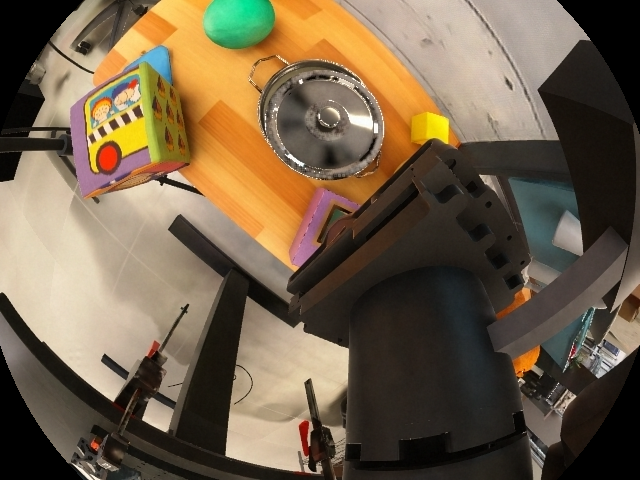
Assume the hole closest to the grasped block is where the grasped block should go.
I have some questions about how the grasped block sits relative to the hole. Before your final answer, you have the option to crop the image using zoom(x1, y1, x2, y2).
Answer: zoom(290, 170, 400, 280)
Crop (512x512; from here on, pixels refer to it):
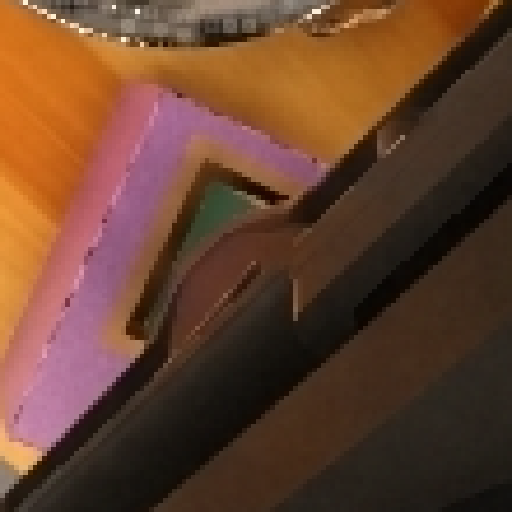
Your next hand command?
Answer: It's lined up and straight, so slide it straight in.
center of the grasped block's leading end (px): [248, 282]
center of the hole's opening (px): [246, 282]
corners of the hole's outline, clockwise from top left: [204, 157], [365, 233], [285, 398], [122, 333]
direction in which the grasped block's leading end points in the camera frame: [-0.19, -0.28, 0.94]
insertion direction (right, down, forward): [-0.20, -0.27, 0.94]
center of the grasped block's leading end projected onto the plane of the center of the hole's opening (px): [246, 281]
